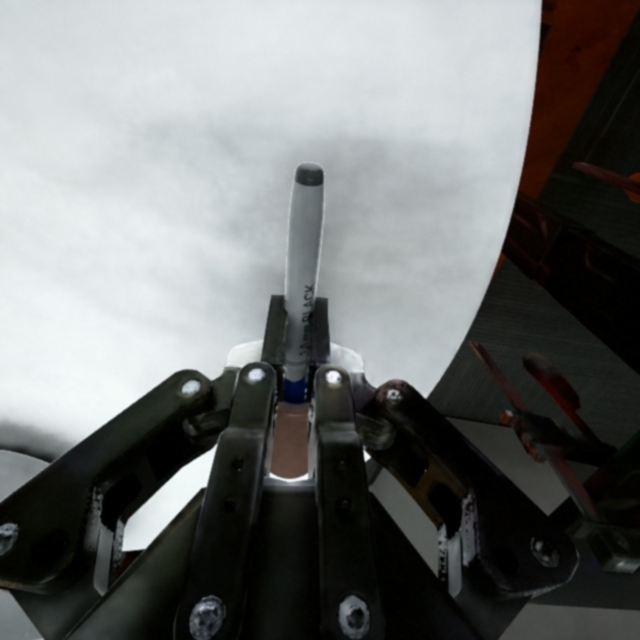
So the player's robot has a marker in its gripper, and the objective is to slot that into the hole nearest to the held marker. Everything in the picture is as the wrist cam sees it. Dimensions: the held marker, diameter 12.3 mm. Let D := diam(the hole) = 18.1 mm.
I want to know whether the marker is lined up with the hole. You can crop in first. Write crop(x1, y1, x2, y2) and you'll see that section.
crop(210, 260, 350, 400)
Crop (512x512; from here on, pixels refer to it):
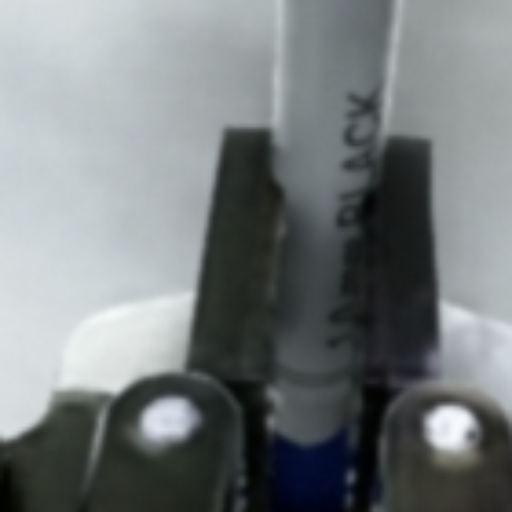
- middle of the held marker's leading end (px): x=305, y=442
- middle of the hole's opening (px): x=313, y=472
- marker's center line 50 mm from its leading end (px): x=327, y=163
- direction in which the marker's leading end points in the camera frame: [-0.10, 0.70, 0.70]
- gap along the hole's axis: 2 mm
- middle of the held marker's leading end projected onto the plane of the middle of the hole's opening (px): x=304, y=453
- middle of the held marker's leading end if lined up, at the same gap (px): x=314, y=462

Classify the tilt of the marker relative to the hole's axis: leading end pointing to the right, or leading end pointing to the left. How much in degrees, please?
0°

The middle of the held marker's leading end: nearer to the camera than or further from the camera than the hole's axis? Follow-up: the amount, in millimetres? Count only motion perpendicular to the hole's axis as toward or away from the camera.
further, 3 mm

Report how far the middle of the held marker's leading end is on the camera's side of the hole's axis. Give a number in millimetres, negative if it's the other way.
-3

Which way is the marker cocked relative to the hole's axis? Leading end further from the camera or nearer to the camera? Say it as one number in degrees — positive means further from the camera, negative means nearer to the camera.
11

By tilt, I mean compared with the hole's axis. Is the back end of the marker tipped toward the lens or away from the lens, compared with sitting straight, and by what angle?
Toward the lens, 11°
